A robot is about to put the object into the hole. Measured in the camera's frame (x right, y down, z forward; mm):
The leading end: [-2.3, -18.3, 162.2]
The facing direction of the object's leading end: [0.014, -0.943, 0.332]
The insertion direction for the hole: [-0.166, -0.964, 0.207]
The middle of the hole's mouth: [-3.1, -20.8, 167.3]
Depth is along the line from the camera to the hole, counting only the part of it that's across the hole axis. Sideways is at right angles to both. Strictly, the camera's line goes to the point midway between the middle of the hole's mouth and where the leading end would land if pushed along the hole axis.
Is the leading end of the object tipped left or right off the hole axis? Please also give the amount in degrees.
10 deg right

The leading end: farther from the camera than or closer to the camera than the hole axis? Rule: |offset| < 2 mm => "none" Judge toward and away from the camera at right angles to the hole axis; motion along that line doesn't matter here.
closer

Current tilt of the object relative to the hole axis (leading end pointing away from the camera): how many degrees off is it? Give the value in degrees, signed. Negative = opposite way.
+8
